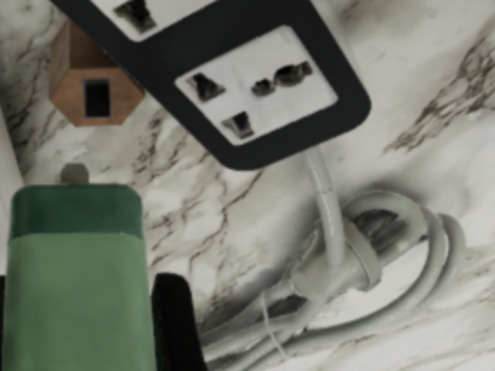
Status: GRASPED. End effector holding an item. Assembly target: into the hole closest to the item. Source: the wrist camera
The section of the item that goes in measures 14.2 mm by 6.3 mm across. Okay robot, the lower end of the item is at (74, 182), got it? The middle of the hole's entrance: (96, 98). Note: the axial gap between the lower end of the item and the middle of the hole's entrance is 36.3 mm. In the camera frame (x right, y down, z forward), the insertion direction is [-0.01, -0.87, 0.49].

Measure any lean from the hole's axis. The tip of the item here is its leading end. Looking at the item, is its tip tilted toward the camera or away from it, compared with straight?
away
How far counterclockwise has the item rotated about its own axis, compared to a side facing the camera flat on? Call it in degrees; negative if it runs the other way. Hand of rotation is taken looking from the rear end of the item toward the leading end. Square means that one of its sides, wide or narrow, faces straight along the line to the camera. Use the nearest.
-1
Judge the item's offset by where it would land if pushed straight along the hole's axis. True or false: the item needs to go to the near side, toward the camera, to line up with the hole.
False
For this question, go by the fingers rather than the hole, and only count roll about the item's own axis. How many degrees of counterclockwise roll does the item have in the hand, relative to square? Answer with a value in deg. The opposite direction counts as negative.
-1
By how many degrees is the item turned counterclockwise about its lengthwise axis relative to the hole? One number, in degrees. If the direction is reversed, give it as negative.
-4
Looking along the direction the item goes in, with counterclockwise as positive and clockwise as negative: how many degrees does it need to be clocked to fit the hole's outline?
4°
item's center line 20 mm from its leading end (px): (75, 253)
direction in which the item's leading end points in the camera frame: [-0.03, -0.84, 0.54]
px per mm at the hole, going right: 3.6
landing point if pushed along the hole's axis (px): (75, 75)
